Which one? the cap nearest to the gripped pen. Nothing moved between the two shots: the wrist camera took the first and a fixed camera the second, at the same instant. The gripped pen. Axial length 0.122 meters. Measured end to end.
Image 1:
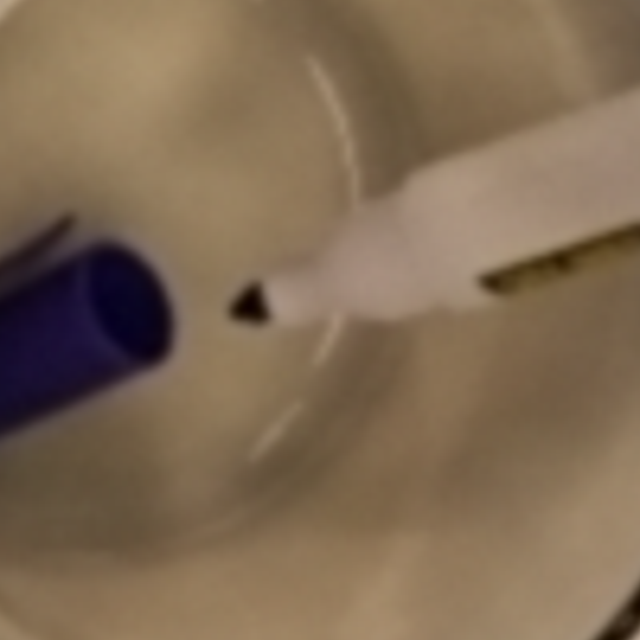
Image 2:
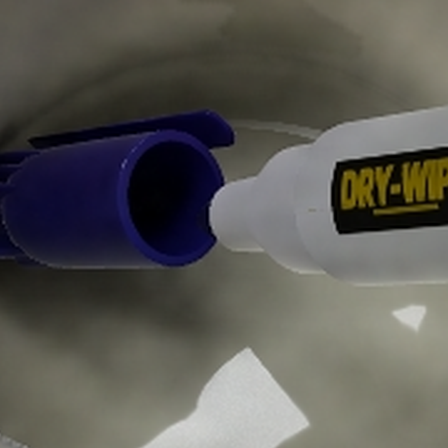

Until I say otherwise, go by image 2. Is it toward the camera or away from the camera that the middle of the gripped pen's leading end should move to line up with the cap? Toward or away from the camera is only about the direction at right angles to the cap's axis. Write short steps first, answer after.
Image 2: leading end at (201, 220), cap at (175, 198)
Image 1: leading end at (231, 313), cap at (129, 303)
Let g be the gap along the axis, d the offset away from image 2's camera, and s the offset downward in image 2
s ≈ 2.6 mm
In image 2 it looks 2.6 mm out along the axis: 0.61 g + 0.8 d - 0.01 s = 2.6
In image 1 it looks 6.1 mm across the axis (down is positive): -0.89 d + 0.46 s = 6.1
Solving: g = 11.5 mm, d = -5.5 mm
Answer: Away
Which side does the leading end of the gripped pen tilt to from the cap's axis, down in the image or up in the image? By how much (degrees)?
Down, 1°
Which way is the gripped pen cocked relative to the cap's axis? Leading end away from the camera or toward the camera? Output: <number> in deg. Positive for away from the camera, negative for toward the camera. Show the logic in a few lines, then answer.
Leading end at (201, 220)
30 mm back along its center line: (371, 202)
If it were straight, that would be at (400, 207)
The difference has a component of 27.5 px toward the camera
At about 7.66 px/mm, that's 27.5 / 7.66 = 3.6 mm
Its tail end leans asin(3.6 / 30) = 7° that way, so its leading end points away from the camera
Answer: 7
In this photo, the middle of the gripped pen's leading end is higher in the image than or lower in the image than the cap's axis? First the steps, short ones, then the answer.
Leading end at (201, 220), cap at (175, 198)
Gap along the axis ≈ 11.5 mm
Pushed straight in, it lands at (137, 224)
Its miss has a component of 23.2 px down in the image
Scale that way ≈ 8.87 px/mm
Offset = 23.2 / 8.87 = 2.6 mm
Answer: Lower
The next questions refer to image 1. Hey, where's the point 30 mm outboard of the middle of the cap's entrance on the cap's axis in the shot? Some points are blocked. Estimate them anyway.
(339, 196)
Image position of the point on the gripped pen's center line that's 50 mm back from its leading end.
(619, 177)
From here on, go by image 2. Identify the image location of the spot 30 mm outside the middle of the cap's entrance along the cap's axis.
(356, 183)
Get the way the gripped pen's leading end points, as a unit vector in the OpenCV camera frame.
[-0.61, 0.00, 0.80]
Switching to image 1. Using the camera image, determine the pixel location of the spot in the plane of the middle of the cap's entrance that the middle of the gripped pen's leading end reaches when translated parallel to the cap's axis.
(152, 352)
